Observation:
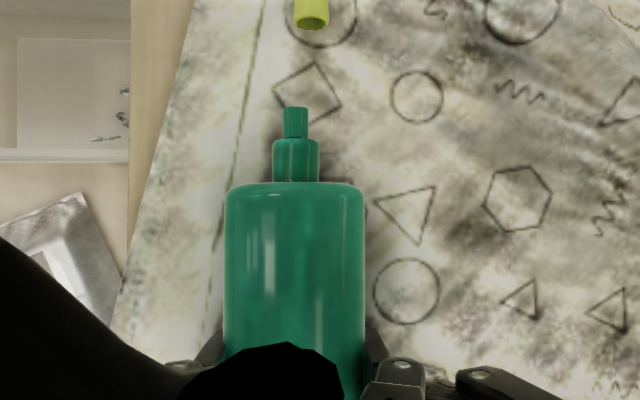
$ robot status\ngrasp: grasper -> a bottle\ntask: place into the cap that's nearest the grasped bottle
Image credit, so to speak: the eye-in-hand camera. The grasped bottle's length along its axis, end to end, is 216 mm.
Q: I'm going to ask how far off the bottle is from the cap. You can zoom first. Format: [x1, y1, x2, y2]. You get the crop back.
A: [180, 0, 400, 220]
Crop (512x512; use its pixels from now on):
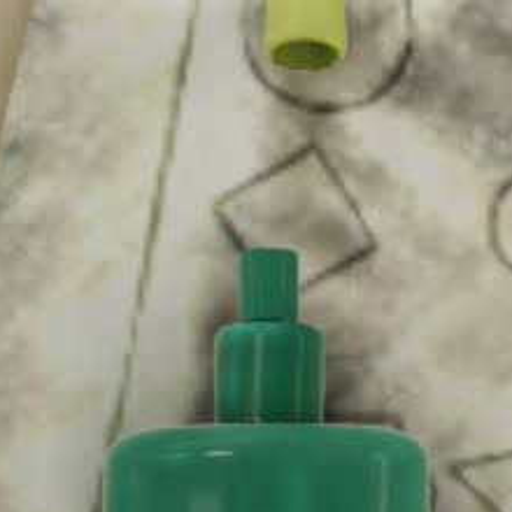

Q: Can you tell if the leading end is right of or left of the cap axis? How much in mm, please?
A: left, 5.0 mm

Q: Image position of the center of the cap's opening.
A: (305, 55)

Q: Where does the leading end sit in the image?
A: (269, 255)

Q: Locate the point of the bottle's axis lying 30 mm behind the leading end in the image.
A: (269, 461)

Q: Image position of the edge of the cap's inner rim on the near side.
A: (306, 40)

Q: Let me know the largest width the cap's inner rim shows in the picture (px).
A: 67 px

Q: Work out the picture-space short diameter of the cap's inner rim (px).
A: 30 px

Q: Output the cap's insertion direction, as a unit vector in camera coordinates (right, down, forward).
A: [0.01, -1.00, 0.01]

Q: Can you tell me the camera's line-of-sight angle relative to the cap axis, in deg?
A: 66°

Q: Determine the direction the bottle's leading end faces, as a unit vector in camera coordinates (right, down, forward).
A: [0.00, -1.00, 0.02]

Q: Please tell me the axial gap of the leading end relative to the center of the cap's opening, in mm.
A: 28.5 mm

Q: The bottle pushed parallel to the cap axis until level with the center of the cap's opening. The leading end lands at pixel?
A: (270, 59)

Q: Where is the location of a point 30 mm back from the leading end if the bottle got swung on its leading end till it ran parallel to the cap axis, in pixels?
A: (267, 461)

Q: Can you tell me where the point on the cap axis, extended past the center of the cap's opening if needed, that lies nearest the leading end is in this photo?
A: (304, 253)
